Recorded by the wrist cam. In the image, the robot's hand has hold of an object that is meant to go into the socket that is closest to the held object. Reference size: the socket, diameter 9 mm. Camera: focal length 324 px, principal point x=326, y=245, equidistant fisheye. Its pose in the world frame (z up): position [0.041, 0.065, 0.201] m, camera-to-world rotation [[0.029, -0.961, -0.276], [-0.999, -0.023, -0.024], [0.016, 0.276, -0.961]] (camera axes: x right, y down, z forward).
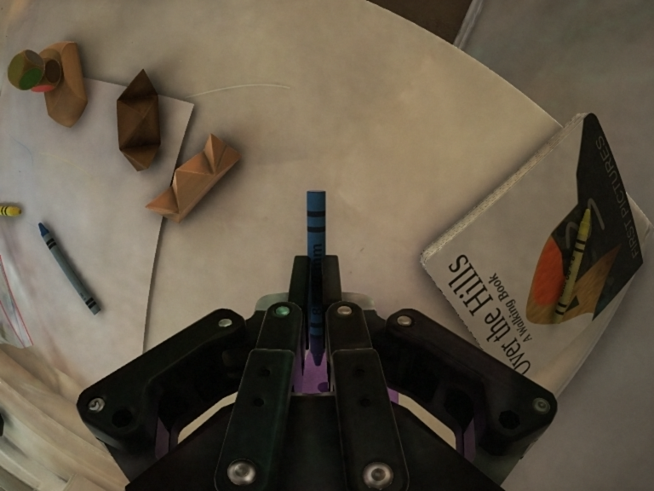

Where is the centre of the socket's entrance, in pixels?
x=326, y=387
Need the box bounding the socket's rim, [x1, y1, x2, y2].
[317, 382, 335, 393]
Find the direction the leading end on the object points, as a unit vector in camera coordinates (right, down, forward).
[0.00, 0.97, 0.26]
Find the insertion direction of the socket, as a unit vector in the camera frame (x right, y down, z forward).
[-0.09, 0.96, 0.27]
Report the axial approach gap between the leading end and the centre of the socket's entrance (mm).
8
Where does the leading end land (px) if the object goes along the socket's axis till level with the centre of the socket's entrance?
x=316, y=377
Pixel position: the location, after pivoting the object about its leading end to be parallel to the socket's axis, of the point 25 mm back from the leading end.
x=321, y=323
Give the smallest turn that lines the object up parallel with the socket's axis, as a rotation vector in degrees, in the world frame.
[0, -1, -5]
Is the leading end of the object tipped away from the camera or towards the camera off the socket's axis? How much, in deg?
1° towards
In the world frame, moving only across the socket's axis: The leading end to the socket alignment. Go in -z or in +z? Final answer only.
+z
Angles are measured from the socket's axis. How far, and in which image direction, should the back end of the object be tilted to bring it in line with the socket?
5° to the right
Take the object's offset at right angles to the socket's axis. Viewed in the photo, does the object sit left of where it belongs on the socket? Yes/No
Yes
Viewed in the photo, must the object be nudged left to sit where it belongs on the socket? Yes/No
No
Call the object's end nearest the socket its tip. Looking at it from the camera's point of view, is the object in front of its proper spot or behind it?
behind
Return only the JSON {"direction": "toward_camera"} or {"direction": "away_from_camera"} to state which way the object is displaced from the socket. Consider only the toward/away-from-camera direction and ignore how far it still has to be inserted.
{"direction": "away_from_camera"}
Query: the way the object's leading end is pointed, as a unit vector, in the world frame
[-1.00, -0.03, 0.02]
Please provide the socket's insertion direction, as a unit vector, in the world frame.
[-1.00, 0.06, 0.00]
